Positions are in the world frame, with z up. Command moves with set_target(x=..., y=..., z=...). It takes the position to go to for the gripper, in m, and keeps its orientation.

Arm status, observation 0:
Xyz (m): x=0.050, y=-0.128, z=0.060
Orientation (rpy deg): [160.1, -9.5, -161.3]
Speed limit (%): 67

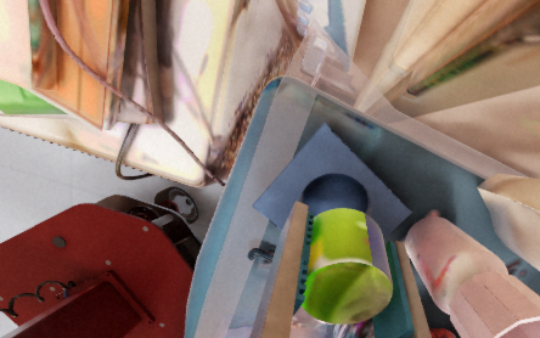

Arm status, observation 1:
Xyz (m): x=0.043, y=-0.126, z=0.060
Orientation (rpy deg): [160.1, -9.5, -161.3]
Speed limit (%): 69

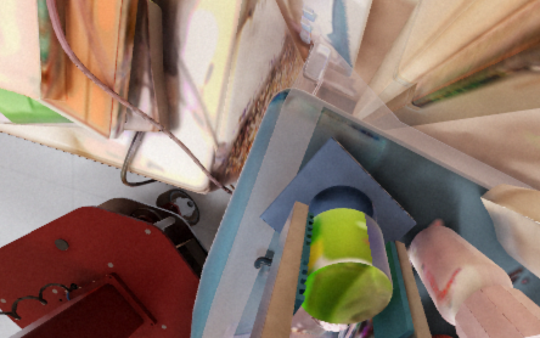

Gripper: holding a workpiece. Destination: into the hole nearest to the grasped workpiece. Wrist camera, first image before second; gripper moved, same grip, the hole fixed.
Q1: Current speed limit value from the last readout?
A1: 69%
